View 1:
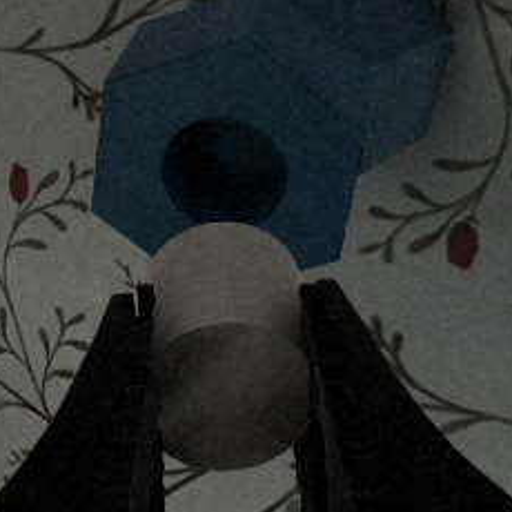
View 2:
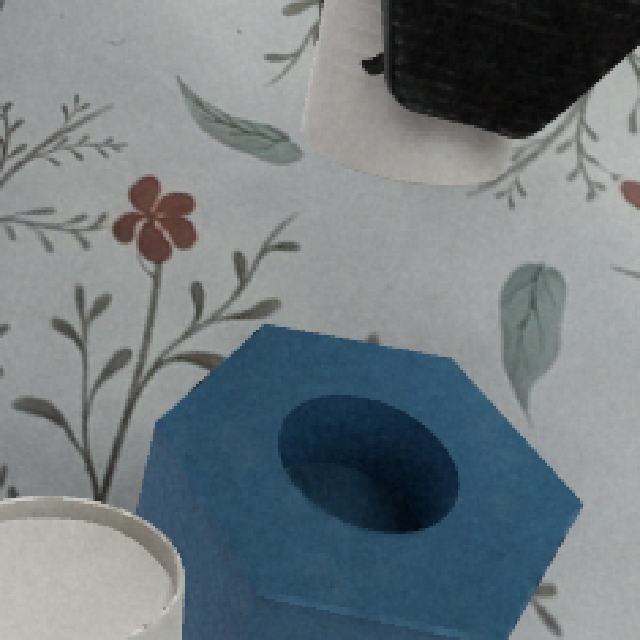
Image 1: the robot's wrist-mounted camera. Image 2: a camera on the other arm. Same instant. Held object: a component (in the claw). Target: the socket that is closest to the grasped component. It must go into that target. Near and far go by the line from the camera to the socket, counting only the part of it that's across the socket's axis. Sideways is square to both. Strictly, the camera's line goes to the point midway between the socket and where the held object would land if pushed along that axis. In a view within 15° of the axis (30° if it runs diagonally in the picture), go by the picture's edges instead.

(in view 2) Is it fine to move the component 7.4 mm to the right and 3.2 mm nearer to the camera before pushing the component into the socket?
No. Tilt the component's rear end 6 deg to the right and 9 deg nearer to the camera, pivoting on its leading end. Then make that move, and push it straight in.
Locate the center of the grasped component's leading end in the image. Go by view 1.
(222, 289)
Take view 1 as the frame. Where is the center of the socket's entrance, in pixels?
(223, 174)
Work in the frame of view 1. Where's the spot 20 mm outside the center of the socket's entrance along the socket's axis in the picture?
(202, 243)
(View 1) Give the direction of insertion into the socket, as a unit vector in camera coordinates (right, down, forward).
[0.11, -0.37, 0.92]
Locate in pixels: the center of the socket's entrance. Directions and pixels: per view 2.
(367, 459)
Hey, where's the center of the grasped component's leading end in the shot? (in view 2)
(401, 146)
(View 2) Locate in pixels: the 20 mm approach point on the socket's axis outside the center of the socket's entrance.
(417, 329)
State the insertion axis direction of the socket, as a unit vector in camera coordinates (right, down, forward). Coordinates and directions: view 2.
[-0.09, 0.81, 0.58]
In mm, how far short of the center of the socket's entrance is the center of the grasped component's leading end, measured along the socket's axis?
38.2 mm
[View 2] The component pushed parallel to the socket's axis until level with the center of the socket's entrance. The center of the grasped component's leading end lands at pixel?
(311, 417)
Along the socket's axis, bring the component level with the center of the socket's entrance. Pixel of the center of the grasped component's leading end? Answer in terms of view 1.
(260, 147)
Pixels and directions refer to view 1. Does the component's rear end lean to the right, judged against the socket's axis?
yes
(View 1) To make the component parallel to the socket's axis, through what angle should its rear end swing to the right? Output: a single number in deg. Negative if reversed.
-10
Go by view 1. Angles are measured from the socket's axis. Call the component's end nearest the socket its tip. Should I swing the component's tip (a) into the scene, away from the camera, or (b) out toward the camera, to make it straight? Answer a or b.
b
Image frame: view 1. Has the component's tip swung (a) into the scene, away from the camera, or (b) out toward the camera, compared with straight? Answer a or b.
a
